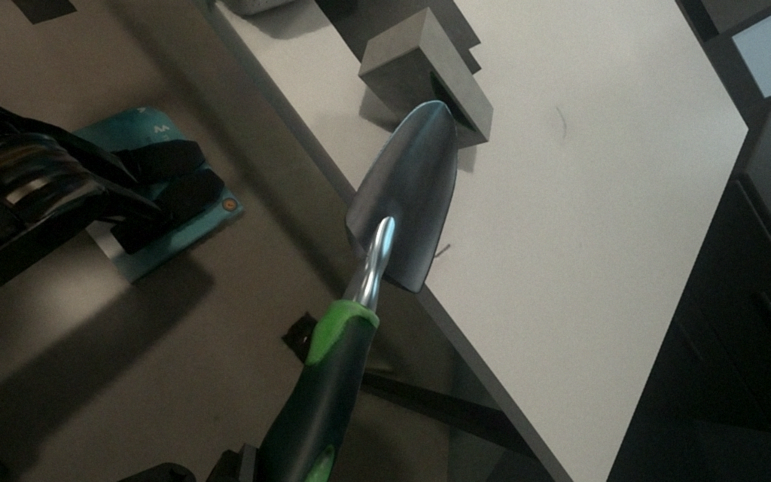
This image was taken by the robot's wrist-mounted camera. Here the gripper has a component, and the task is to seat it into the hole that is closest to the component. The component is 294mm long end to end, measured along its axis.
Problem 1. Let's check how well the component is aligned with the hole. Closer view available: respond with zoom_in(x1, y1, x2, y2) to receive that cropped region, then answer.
zoom_in(160, 0, 610, 450)
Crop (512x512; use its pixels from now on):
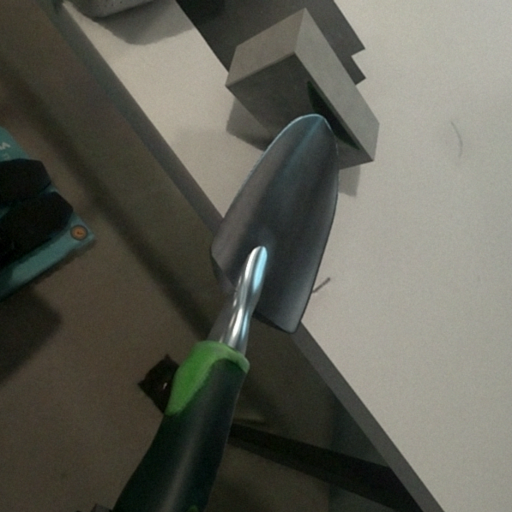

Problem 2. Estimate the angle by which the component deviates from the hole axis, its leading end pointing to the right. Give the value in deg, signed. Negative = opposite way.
11

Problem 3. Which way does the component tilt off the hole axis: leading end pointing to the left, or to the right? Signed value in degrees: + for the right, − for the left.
11
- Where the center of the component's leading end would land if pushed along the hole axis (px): (329, 122)
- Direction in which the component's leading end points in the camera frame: [0.40, -0.81, 0.43]

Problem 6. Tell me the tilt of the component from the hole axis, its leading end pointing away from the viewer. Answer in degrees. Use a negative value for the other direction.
7

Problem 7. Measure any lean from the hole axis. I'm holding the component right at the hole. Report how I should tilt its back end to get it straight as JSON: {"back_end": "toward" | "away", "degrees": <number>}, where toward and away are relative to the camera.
{"back_end": "away", "degrees": 7}
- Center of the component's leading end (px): (329, 125)
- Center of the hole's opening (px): (329, 120)
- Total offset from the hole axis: 1.9 mm
